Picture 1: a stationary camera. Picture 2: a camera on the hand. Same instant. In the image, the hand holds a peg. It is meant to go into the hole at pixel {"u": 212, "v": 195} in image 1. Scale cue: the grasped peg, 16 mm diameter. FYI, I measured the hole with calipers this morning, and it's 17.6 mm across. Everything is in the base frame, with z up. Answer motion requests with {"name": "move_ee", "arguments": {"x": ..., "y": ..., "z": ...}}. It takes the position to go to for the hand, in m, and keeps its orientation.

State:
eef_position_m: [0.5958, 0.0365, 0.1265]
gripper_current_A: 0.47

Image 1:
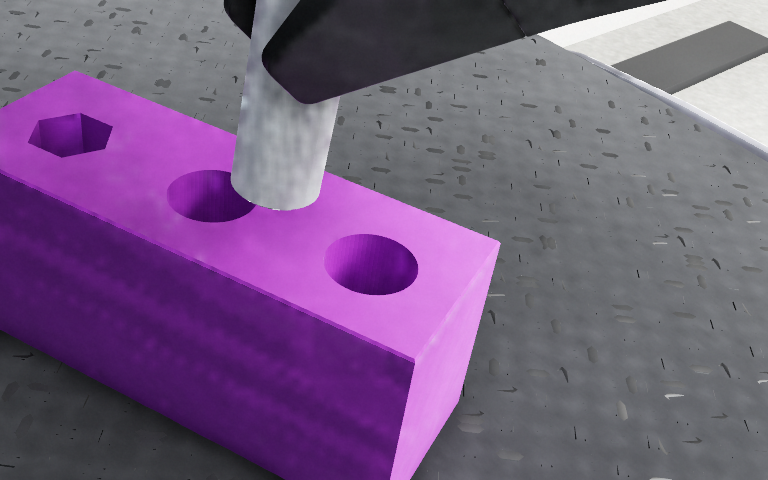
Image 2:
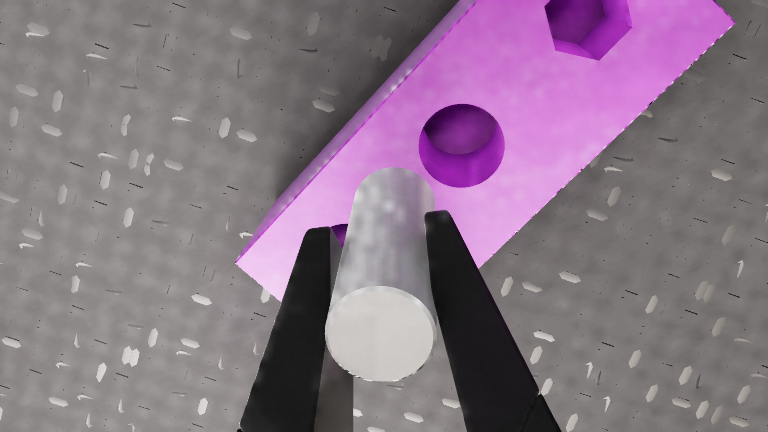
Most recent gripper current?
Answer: 0.47 A
